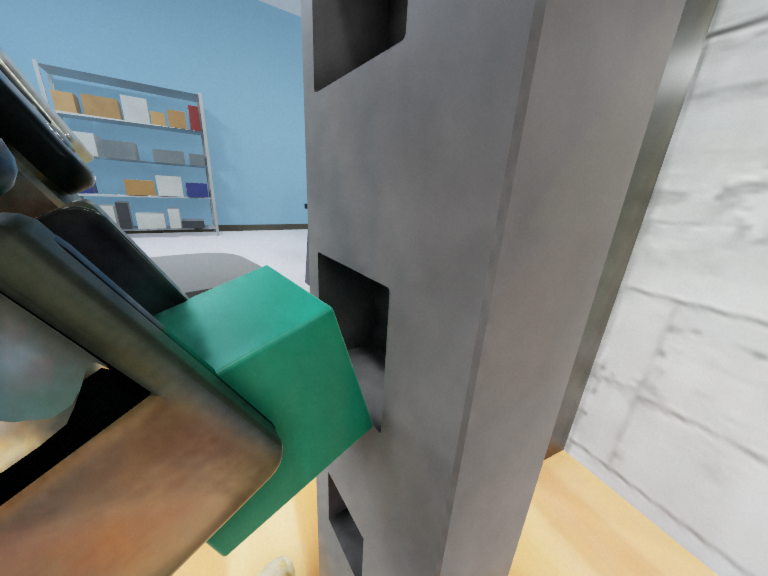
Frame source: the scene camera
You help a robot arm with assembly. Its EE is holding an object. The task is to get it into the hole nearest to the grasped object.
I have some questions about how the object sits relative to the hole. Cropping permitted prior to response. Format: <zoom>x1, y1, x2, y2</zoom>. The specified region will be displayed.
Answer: <zoom>220, 170, 510, 460</zoom>
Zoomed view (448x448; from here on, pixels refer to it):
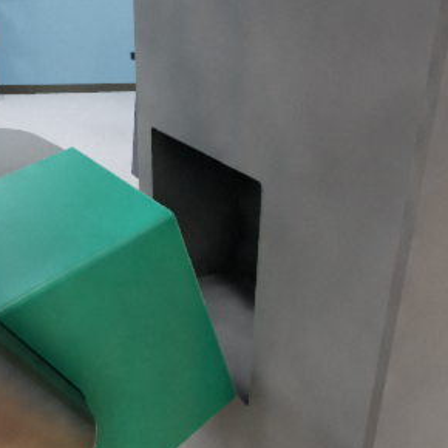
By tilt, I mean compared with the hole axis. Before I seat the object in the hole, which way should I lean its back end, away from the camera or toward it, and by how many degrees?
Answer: Toward the camera, by 5 degrees.
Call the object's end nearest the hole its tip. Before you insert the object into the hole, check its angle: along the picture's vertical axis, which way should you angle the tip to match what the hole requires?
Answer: Down
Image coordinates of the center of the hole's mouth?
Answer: (194, 252)
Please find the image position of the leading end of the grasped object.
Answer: (151, 263)
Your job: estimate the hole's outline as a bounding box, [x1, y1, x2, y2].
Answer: [151, 126, 262, 408]
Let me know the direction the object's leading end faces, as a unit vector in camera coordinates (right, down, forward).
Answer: [0.75, -0.45, 0.48]
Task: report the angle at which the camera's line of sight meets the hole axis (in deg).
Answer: 66 deg
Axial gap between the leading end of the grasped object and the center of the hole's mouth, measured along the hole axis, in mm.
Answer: 7 mm
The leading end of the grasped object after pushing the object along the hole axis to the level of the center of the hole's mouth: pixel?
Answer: (195, 252)
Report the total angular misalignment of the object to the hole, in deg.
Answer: 19 deg
